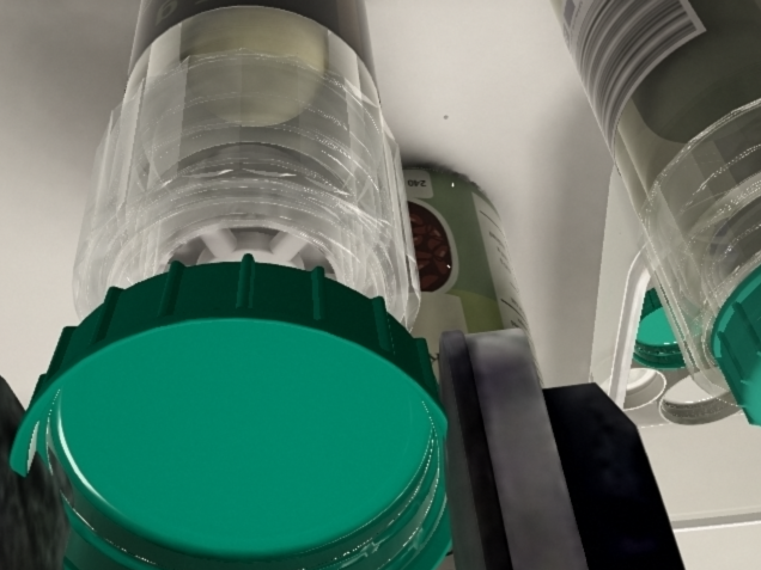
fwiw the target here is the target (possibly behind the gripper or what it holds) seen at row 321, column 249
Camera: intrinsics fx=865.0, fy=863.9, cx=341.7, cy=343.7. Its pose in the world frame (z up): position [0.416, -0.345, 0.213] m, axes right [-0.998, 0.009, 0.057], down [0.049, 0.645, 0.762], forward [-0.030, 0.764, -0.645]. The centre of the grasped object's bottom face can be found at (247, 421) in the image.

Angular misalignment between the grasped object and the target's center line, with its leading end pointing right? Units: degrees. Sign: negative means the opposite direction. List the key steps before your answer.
Leading end at (247, 421)
10 mm back along its center line: (242, 494)
If it were straight, that would be at (245, 511)
The difference has a component of 3.7 px left
At about 11.16 px/mm, that's 3.7 / 11.16 = 0.3 mm
Its rear end leans asin(0.3 / 10) = 2° that way, so its leading end points right
Answer: +2

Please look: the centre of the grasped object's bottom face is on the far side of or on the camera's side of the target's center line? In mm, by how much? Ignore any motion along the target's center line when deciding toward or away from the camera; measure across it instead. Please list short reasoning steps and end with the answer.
Leading end at (247, 421), target at (249, 321)
Gap along the axis ≈ 28.6 mm
Pushed straight on, it lands at (250, 225)
Its miss has a component of 95.2 px towards the camera
Scale that way ≈ 5.54 px/mm
Offset = 95.2 / 5.54 = 17.2 mm
Answer: 17.2 mm to the camera's side

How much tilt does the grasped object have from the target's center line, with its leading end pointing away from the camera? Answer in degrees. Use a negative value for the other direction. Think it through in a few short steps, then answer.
Leading end at (247, 421)
10 mm back along its center line: (242, 494)
If it were straight, that would be at (245, 511)
The difference has a component of 13.4 px towards the camera
At about 5.62 px/mm, that's 13.4 / 5.62 = 2.4 mm
Its rear end leans asin(2.4 / 10) = 14° that way, so its leading end points away from the camera
Answer: +14

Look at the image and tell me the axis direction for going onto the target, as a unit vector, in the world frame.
[0.00, 0.00, -1.00]

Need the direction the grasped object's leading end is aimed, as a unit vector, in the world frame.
[-0.01, 0.24, -0.97]

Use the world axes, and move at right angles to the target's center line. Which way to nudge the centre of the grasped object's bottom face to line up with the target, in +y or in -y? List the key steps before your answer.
Move right ≈ 0.0 mm, along [-0.99, 0.10, 0.00]
Move away from the camera ≈ 17.2 mm, along [0.10, 0.99, 0.00]
y: 0.0 × 0.1 + 17.2 × 0.99 = 17.0 mm
Answer: +y

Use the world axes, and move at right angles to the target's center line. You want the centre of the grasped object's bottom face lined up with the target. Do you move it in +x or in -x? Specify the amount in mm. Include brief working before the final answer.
Move right ≈ 0.0 mm, along [-0.99, 0.10, 0.00]
Move away from the camera ≈ 17.2 mm, along [0.10, 0.99, 0.00]
x: 0.0 × -0.99 + 17.2 × 0.1 = 1.7 mm
Answer: 1.7 mm +x

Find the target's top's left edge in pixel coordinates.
(106, 318)

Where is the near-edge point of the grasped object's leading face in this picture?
(252, 245)

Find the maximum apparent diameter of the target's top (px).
280

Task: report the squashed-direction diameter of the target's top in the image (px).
185

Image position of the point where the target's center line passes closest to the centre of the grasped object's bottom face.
(246, 508)

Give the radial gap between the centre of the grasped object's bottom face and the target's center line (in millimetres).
17.2
